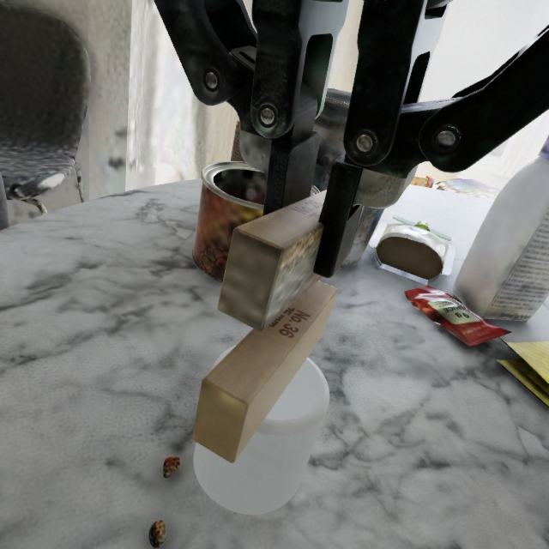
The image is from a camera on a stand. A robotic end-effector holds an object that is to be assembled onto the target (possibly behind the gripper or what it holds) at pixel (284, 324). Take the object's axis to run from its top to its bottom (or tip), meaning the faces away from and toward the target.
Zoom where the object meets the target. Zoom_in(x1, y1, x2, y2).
zoom_in(150, 180, 450, 480)
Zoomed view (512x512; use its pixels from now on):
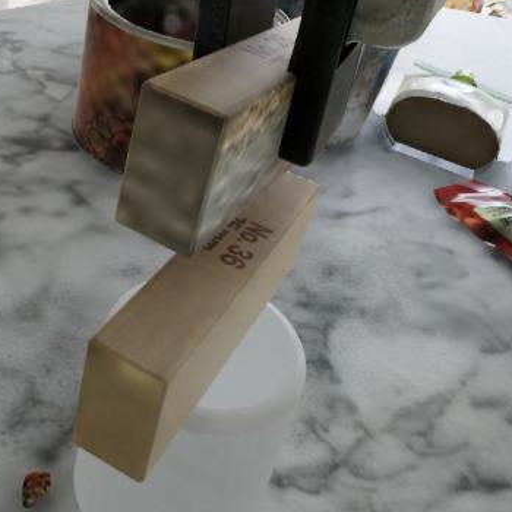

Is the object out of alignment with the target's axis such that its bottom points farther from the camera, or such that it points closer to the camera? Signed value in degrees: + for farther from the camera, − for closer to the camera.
-3

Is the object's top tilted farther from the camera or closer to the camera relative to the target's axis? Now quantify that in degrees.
farther, 3 degrees

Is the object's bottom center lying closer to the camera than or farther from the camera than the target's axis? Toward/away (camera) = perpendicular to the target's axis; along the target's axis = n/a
farther

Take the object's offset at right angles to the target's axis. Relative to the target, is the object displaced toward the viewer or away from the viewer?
Away from the viewer

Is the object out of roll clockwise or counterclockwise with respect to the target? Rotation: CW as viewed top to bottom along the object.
clockwise

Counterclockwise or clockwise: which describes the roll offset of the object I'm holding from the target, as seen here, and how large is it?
Clockwise, 2°.

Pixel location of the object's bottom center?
(247, 165)

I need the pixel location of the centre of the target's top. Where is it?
(228, 246)

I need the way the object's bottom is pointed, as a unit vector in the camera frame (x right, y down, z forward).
[-0.23, 0.86, 0.45]

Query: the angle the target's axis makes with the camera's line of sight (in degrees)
54 degrees

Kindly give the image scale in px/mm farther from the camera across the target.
3.0

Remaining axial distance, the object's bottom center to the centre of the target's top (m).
0.012 m

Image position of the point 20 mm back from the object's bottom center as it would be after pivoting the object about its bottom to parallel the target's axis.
(272, 75)
